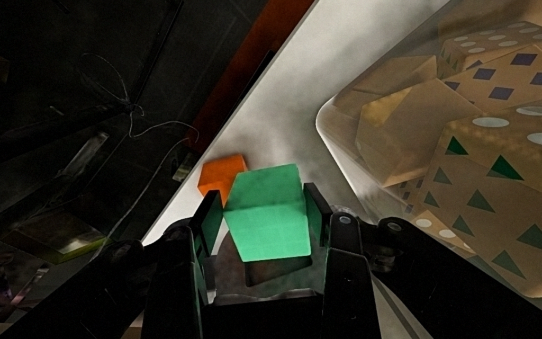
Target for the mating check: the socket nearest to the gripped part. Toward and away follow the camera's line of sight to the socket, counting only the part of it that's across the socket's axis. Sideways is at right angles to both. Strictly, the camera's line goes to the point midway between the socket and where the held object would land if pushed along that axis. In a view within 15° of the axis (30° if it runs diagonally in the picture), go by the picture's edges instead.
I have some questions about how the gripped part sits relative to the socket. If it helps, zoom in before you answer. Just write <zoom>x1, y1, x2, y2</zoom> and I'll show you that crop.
<zoom>220, 130, 400, 310</zoom>
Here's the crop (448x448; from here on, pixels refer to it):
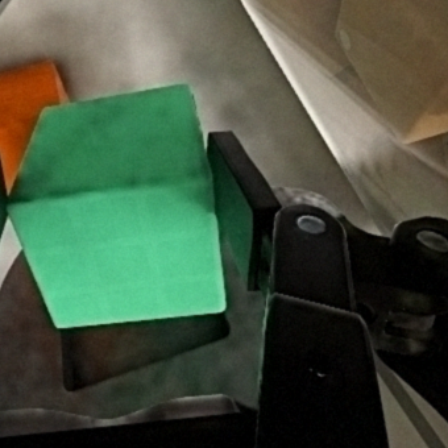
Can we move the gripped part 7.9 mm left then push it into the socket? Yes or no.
No. Tilt the gripped part's rear end 5.0 deg left and 3.8 deg toward the camera, pivoting on its leading end. Roll it 11.6 deg counterclockwise, as seen from its rear end. Then make that move, and slide it straight in.
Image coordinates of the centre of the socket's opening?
[132, 288]
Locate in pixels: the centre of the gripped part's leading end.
[138, 256]
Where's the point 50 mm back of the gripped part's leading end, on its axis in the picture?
[109, 158]
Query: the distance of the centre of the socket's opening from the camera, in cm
18.6 cm
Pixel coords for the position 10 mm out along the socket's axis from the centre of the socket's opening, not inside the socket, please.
[125, 275]
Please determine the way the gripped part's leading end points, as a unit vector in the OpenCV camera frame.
[0.21, 0.85, 0.48]
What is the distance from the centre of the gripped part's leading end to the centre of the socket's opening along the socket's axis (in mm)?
17.7 mm
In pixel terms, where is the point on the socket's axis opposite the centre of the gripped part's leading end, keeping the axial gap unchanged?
[120, 265]
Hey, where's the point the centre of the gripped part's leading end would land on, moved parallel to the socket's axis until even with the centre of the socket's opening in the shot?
[149, 280]
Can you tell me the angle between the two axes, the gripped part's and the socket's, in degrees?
6.3 deg
